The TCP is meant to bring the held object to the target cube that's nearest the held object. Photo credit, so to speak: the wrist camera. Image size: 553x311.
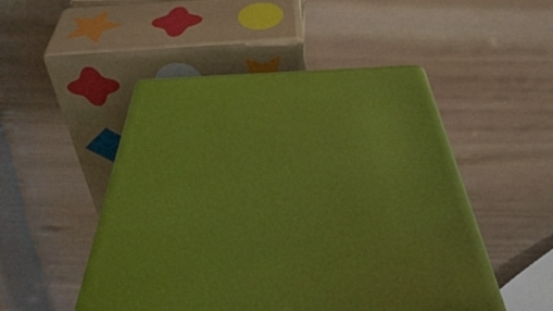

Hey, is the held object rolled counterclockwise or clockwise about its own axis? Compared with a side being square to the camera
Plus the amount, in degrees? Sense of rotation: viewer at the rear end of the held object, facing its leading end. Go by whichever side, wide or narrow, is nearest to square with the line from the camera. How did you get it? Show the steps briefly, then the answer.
Across its leading end, its midline runs from (157, 176) to (414, 162)
Square to the camera, that would run from (156, 174) to (414, 164)
So it's rolled about 1° counterclockwise
Final answer: 1° counterclockwise

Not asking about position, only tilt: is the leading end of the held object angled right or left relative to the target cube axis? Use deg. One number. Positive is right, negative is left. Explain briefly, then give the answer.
Leading end at (286, 169)
30 mm back along its center line: (290, 297)
If it were straight, that would be at (292, 300)
The difference has a component of 2.4 px left
At about 5.53 px/mm, that's 2.4 / 5.53 = 0.4 mm
Its rear end leans asin(0.4 / 30) = 1° that way, so its leading end points right
Final answer: 1

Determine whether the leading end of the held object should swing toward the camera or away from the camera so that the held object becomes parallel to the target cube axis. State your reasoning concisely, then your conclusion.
If it were straight, the held object would be seen about 49° from end-on
It's seen about 48° from end-on
Its rear end leans 49 - 48 = 1° toward the camera, so its leading end points away from the camera
Final answer: Toward

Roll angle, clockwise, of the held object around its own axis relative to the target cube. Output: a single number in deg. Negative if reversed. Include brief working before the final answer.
Across its leading end, its midline runs from (157, 176) to (414, 162)
Matched to the target cube, that would run from (157, 177) to (414, 161)
So it's rolled about 0°
Final answer: 0

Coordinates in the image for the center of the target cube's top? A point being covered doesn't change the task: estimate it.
(190, 140)

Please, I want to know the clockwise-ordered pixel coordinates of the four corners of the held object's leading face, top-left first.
(135, 76), (423, 60), (406, 244), (175, 257)

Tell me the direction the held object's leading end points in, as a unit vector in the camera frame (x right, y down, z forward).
[-0.03, -0.53, 0.85]

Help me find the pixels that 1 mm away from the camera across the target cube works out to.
3.0

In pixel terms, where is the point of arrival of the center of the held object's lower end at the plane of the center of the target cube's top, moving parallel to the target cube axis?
(284, 138)
